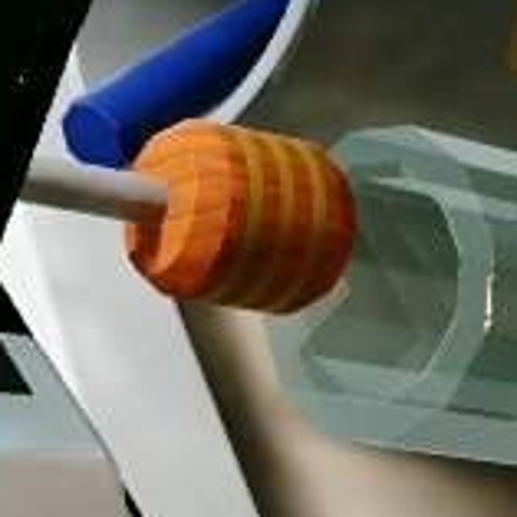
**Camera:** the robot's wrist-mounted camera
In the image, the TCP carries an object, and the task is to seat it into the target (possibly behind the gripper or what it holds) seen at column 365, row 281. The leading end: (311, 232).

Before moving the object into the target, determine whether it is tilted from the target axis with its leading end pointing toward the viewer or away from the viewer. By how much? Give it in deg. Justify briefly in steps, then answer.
Leading end at (311, 232)
30 mm back along its center line: (131, 198)
If it were straight, that would be at (142, 196)
The difference has a component of 11.0 px away from the viewer
At about 3.85 px/mm, that's 11.0 / 3.85 = 2.9 mm
Its rear end leans asin(2.9 / 30) = 6° that way, so its leading end points toward the viewer
Answer: toward, 6 degrees
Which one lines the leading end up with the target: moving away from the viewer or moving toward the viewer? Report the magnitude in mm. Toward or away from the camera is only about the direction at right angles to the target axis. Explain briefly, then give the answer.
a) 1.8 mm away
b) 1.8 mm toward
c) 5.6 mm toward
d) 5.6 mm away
Leading end at (311, 232), target at (365, 281)
Gap along the axis ≈ 6.5 mm
Pushed straight in, it lands at (345, 239)
Its miss has a component of 26.7 px away from the viewer
Scale that way ≈ 4.74 px/mm
Offset = 26.7 / 4.74 = 5.6 mm
Answer: c
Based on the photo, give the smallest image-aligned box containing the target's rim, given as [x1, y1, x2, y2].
[286, 166, 456, 400]
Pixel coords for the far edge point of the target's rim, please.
(288, 264)
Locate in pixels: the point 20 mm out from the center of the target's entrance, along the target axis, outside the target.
(254, 260)
